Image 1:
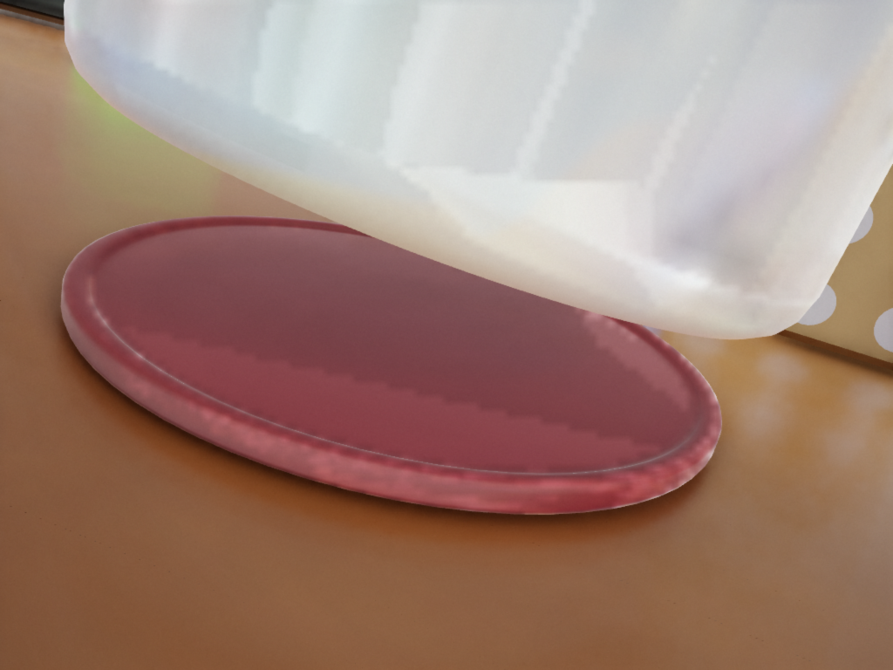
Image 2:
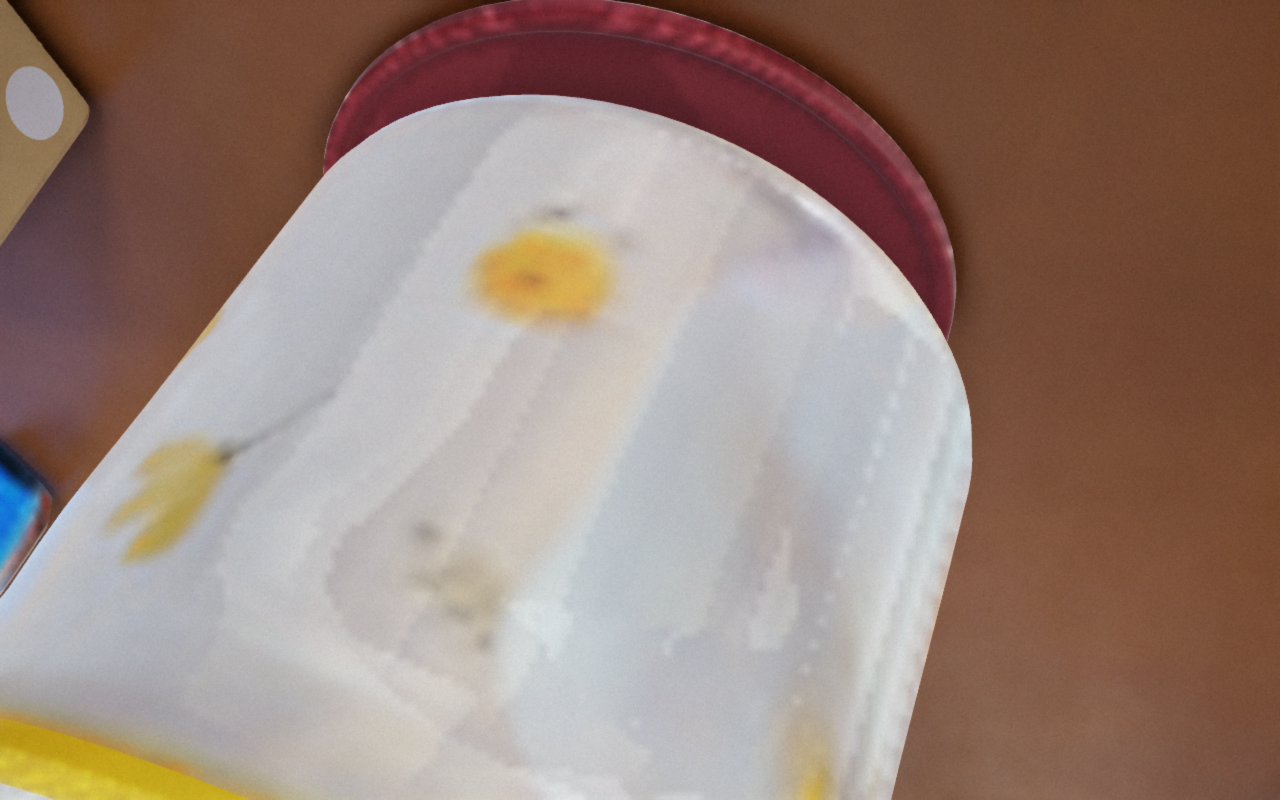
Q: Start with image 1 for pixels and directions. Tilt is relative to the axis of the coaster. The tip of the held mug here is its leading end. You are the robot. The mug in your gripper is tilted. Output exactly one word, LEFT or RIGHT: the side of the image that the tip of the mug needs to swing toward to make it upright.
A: RIGHT

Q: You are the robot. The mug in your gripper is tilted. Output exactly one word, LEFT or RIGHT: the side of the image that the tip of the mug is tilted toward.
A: LEFT

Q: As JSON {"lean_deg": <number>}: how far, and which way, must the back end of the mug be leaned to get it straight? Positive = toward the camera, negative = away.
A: {"lean_deg": 2}

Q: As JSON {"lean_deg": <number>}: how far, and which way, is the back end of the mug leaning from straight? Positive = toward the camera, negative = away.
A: {"lean_deg": -2}

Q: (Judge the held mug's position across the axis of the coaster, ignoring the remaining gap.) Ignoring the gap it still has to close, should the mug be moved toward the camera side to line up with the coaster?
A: No
